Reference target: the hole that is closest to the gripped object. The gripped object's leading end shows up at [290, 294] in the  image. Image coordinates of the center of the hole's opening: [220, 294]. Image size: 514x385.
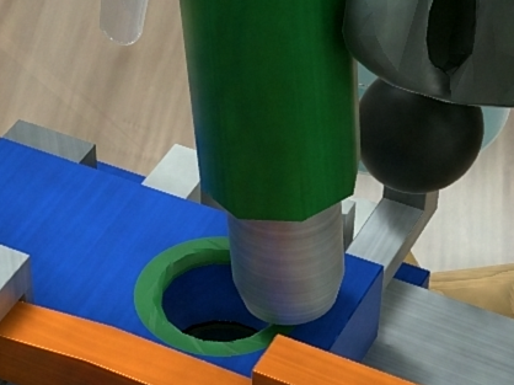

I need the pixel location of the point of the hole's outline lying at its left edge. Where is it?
[156, 293]
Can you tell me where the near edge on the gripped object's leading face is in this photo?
[289, 328]
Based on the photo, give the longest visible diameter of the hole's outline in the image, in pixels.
127 px
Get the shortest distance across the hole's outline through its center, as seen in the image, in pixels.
87 px
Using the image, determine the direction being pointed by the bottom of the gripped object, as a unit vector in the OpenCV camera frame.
[0.12, 0.73, 0.67]
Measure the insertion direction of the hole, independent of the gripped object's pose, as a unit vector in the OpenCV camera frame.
[0.03, 0.71, 0.70]
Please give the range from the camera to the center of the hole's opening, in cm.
27.0 cm
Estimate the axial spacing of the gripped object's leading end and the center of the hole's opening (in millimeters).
2.0 mm
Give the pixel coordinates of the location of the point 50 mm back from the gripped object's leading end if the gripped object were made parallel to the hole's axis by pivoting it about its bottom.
[301, 24]
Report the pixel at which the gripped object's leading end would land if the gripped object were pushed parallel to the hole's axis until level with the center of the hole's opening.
[289, 304]
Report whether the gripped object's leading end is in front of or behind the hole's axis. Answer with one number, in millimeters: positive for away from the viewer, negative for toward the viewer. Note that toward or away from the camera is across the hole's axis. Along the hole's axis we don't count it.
-1.8
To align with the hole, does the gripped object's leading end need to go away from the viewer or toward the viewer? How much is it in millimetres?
away, 1.8 mm
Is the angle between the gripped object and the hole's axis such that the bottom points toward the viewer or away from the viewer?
toward
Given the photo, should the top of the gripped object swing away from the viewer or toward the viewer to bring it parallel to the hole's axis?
toward
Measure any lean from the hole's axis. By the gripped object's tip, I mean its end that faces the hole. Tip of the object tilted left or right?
Right
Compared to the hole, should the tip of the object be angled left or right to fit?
Left.
